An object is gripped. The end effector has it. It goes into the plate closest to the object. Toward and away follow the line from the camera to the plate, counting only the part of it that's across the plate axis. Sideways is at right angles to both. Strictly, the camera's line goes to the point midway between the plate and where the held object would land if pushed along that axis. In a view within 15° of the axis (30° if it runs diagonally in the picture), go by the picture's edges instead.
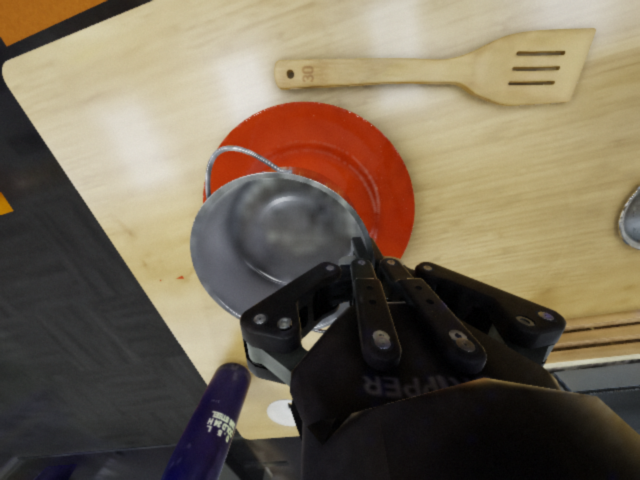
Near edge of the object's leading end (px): (314, 174)
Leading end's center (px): (294, 233)
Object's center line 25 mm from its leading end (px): (289, 245)
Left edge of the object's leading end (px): (235, 211)
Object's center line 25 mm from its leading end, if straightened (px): (289, 245)
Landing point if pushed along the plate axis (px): (304, 208)
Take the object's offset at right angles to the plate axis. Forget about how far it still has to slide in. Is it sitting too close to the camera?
Yes
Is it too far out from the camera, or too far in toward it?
Too far in toward the camera, 16.6 mm.
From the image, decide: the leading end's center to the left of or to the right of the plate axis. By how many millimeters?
Left, 8.5 mm
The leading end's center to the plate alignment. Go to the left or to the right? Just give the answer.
Right
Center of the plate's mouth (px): (306, 222)
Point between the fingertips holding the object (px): (360, 248)
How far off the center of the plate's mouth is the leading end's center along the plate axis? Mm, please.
Unclear at this size: probably 59 to 88 mm. A closer look would help.
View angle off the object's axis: 25 degrees
